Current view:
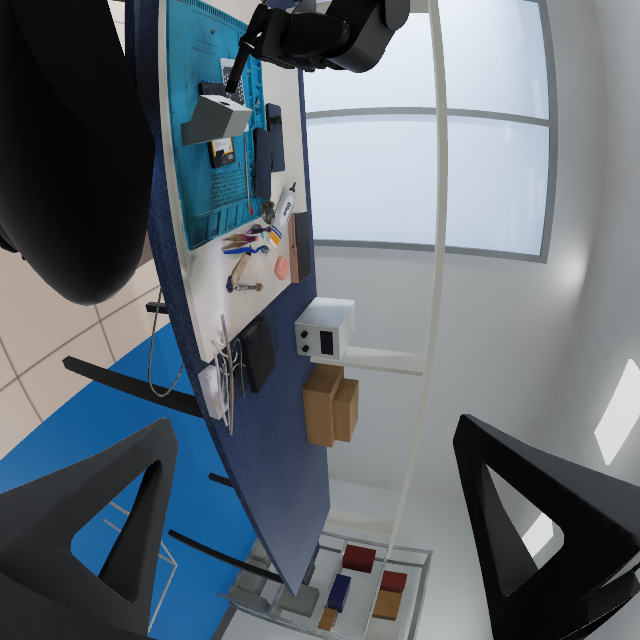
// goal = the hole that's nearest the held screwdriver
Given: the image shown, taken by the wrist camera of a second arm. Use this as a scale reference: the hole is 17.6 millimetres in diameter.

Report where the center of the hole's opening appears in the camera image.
(224, 103)
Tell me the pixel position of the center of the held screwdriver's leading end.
(229, 92)
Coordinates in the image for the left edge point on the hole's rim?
(219, 101)
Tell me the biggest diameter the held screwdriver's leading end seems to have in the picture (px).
11 px
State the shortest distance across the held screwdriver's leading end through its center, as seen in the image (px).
1 px
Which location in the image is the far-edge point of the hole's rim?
(225, 102)
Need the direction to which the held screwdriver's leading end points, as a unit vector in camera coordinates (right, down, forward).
[-0.37, 0.72, 0.58]
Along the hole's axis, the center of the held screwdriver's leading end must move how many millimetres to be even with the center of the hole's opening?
19 mm
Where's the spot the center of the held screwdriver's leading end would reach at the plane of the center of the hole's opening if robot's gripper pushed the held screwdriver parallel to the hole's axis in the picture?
(225, 103)
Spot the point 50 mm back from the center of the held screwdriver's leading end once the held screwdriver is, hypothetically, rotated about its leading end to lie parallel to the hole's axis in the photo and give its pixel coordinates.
(242, 62)
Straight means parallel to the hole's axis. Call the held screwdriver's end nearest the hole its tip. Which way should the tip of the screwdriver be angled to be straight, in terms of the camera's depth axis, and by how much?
Away from the camera, 5°
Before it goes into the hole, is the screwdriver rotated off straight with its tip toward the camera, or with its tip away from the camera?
It's rotated with its tip toward the camera.
